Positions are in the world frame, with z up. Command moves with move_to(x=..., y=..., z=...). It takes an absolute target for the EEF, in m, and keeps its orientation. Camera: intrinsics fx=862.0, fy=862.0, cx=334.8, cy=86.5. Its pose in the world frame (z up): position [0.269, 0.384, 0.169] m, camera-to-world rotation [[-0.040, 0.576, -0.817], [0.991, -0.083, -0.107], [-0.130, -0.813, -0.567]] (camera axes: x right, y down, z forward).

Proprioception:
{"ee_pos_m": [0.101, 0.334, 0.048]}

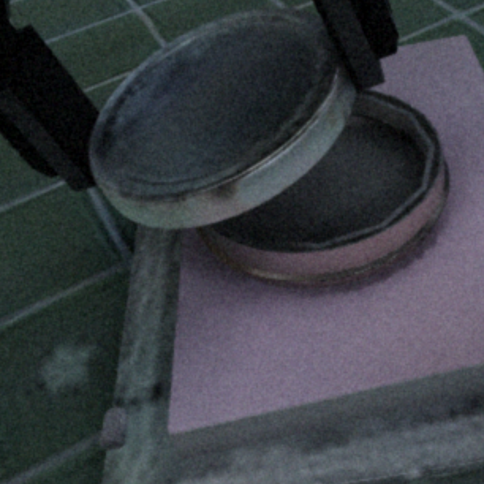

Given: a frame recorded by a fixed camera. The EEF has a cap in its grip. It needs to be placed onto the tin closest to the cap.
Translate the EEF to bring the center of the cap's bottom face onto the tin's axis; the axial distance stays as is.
move_to(x=0.100, y=0.353, z=0.048)
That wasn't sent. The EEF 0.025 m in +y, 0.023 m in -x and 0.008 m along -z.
move_to(x=0.078, y=0.359, z=0.040)
